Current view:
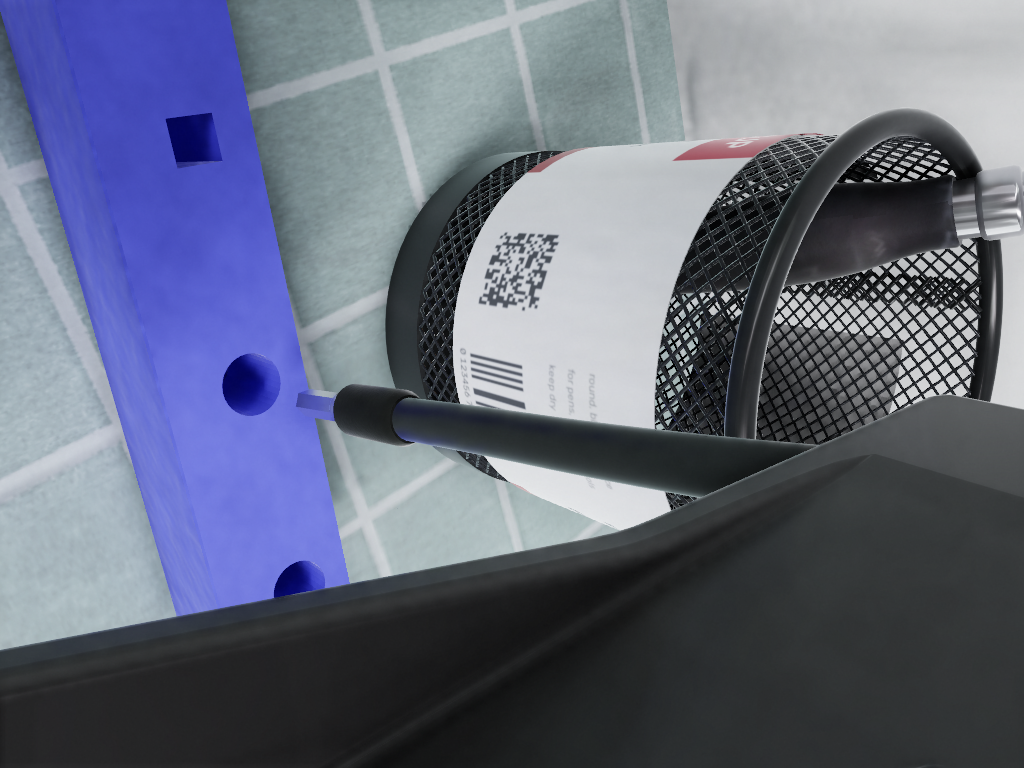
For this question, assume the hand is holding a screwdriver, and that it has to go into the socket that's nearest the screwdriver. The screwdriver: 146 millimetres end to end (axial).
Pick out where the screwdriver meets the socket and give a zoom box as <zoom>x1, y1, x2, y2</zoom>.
<zoom>180, 260, 480, 560</zoom>
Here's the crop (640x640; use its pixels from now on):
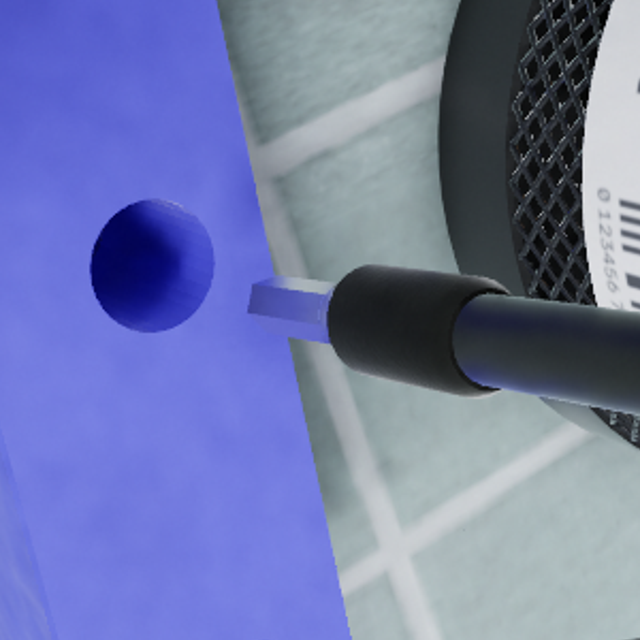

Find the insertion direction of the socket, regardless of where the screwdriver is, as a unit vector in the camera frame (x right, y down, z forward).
[-0.66, -0.17, 0.73]

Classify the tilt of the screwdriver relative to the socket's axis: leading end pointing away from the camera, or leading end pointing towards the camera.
away

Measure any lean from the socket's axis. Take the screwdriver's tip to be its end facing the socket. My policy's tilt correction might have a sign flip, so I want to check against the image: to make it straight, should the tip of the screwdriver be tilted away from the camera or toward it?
The tip should be tilted toward the camera.

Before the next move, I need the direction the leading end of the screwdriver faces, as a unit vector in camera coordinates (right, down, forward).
[-0.64, -0.05, 0.77]

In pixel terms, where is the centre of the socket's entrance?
(153, 266)

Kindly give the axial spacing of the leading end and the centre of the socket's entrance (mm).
9.4 mm

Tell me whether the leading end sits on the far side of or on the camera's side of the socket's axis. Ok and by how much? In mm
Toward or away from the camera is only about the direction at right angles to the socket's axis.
far side, 5.1 mm

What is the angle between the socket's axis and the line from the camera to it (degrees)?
28 degrees

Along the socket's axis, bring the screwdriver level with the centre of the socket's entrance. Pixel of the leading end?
(210, 281)

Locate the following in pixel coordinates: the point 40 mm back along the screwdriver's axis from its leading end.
(570, 345)

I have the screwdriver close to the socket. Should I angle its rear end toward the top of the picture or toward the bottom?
Bottom

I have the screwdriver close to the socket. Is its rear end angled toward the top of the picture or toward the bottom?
Top

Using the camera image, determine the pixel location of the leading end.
(267, 303)
